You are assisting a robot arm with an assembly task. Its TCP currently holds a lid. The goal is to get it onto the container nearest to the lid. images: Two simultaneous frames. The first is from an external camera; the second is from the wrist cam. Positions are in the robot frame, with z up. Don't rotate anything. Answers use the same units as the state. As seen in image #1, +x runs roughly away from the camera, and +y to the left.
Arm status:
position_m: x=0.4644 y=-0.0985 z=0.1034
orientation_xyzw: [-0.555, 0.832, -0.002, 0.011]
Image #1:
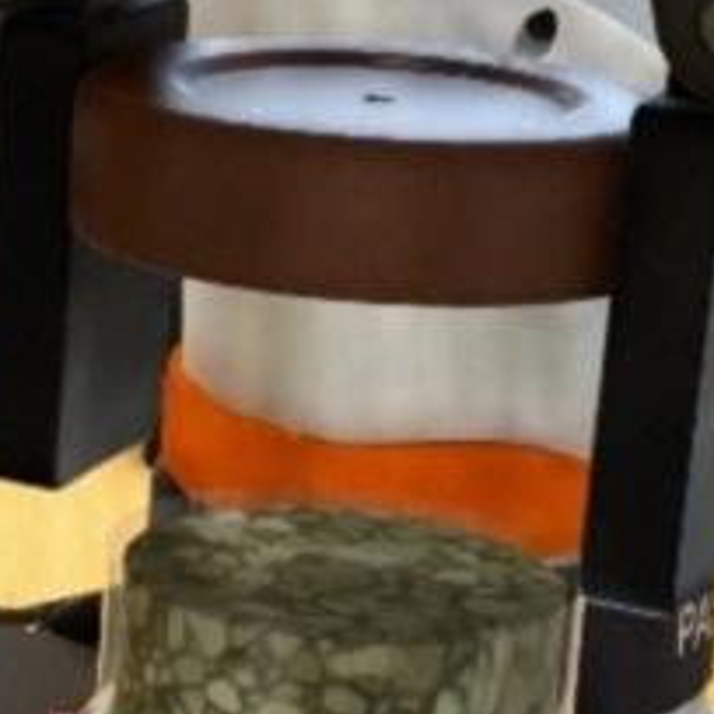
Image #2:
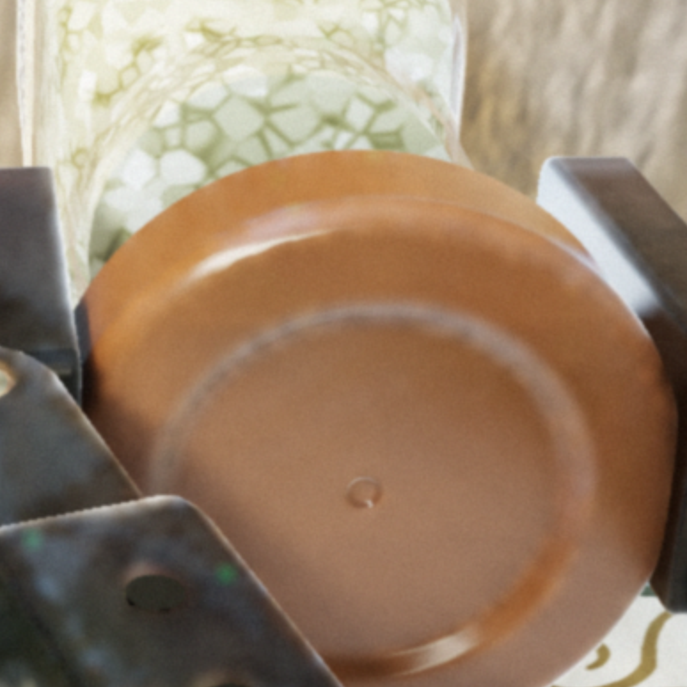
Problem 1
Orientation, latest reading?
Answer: [-0.555, 0.832, -0.002, 0.011]

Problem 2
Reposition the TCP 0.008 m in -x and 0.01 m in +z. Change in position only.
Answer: x=-0.0080 y=0.0000 z=0.0100

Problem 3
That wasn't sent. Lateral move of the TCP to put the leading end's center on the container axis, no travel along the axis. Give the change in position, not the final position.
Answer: x=0.0022 y=-0.0004 z=0.0000
